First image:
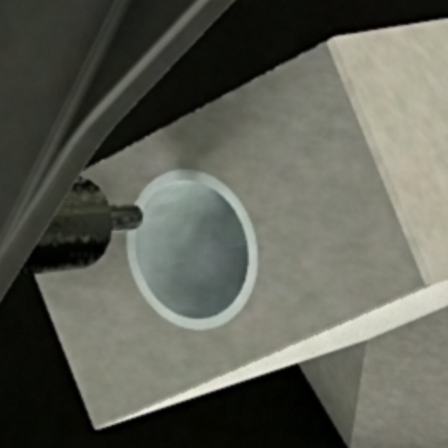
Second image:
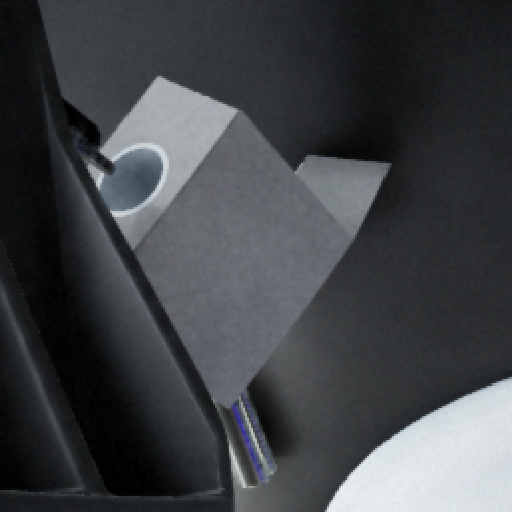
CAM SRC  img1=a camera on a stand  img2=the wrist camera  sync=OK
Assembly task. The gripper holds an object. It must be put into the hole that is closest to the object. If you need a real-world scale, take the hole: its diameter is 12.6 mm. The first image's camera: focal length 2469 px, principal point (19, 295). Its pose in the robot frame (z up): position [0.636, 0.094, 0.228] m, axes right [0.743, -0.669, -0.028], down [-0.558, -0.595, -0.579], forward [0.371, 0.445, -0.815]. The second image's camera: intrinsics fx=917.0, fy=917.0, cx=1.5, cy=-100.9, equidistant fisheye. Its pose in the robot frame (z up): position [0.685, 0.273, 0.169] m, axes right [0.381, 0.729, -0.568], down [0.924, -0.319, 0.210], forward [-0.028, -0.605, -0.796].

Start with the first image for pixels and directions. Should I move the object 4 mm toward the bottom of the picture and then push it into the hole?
Not yet. Swing the object's tail end 4° toward the bottom of the picture and 3° away from the viewer, pivoting on its leading end. Then make that move, and push it straight in.
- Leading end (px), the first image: (138, 216)
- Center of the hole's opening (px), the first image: (190, 249)
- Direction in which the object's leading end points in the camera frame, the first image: [0.62, -0.08, 0.78]
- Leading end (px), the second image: (113, 171)
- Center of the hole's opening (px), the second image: (130, 178)
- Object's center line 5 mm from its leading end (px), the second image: (95, 157)
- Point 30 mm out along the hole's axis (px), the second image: (20, 76)
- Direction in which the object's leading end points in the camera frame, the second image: [0.63, 0.61, 0.47]
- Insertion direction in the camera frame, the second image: [0.62, 0.67, 0.40]
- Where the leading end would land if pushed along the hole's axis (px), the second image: (138, 193)
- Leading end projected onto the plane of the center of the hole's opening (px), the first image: (187, 204)
